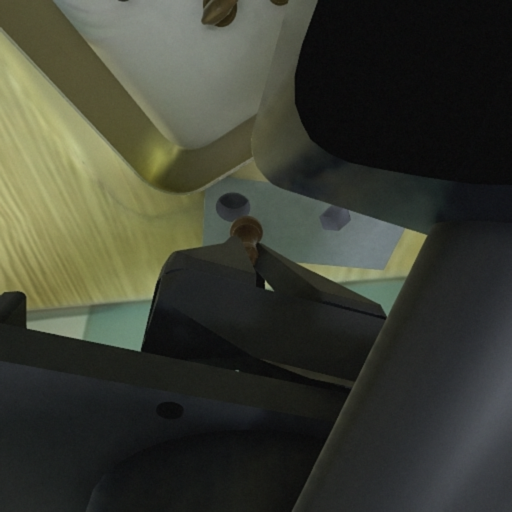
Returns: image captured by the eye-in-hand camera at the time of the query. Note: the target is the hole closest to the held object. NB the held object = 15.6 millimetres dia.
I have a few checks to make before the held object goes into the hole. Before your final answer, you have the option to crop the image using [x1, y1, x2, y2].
[180, 120, 350, 290]
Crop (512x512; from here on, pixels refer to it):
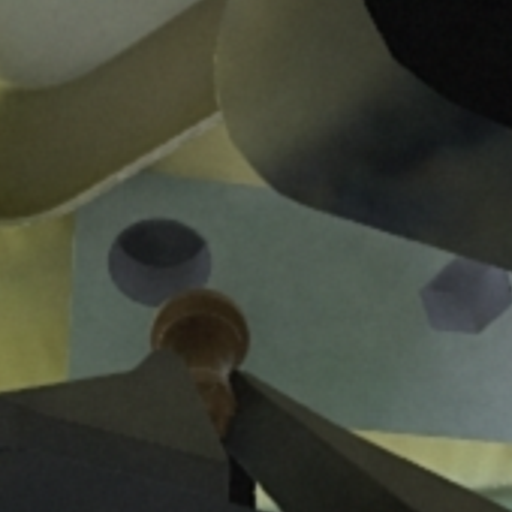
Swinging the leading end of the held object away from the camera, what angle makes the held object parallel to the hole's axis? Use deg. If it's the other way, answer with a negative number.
-8
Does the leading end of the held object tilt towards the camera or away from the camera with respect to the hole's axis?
away
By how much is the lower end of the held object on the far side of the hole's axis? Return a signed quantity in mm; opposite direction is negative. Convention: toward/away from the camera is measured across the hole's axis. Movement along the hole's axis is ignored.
-9
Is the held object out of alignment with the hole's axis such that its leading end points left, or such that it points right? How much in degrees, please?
right, 1 deg
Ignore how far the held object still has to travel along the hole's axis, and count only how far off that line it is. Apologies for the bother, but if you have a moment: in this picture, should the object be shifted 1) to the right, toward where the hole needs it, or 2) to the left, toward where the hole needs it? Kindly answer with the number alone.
2
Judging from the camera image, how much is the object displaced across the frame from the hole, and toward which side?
7 mm toward the right
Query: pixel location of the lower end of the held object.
[199, 331]
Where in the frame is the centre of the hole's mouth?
[159, 264]
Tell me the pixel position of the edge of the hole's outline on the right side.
[212, 265]
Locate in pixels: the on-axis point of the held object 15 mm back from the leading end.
[200, 379]
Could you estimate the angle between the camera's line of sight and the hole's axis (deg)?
32 deg
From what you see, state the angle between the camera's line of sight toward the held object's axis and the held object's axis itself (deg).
28 deg
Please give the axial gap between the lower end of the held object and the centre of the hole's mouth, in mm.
35 mm
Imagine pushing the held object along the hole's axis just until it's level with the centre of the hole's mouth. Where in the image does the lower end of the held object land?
[197, 221]
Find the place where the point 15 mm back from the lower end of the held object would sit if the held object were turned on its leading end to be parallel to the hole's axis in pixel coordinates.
[201, 391]
